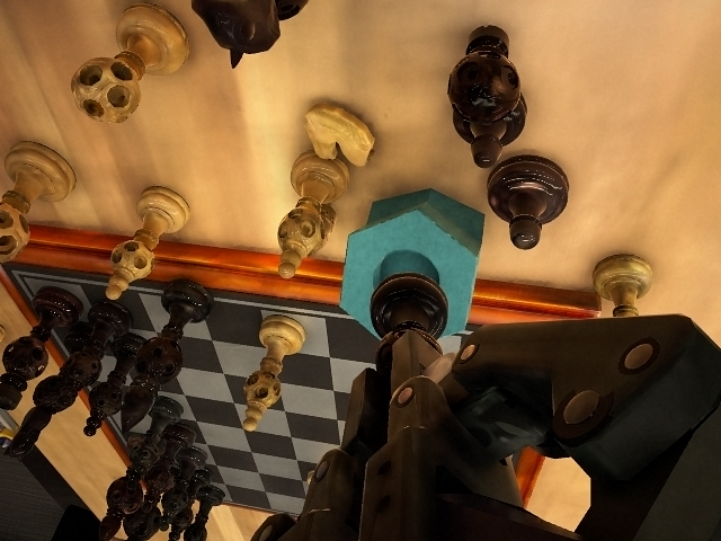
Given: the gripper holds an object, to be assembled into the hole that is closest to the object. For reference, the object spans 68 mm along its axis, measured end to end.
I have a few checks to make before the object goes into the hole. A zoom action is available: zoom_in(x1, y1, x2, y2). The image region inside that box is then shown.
zoom_in(330, 190, 540, 400)
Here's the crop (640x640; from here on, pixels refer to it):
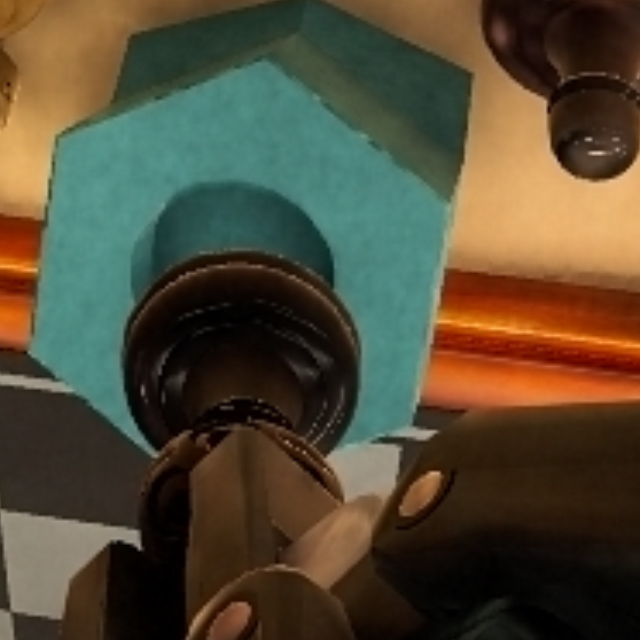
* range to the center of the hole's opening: 28.5 cm
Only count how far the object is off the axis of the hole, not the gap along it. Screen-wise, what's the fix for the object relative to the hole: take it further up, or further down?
Take it further down on the screen.
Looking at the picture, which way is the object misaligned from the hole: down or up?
Up
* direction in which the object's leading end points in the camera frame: [0.07, -0.34, 0.94]
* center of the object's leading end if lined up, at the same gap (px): (166, 365)
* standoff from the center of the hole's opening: 47.7 mm
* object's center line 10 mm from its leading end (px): (240, 391)
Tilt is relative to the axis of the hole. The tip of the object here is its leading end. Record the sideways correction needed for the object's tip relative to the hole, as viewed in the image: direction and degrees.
Right, 9°
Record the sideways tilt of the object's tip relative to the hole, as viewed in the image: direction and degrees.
Left, 9°
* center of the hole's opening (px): (231, 281)
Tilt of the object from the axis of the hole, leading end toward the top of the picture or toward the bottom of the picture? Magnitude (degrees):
8° up
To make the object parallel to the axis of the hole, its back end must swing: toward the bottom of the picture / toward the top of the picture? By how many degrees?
8° up
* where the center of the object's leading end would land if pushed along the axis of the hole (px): (294, 273)
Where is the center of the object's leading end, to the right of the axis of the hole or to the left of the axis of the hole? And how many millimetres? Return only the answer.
9.0 mm right
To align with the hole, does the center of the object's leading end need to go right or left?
left
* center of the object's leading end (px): (240, 357)
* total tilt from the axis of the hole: 13°
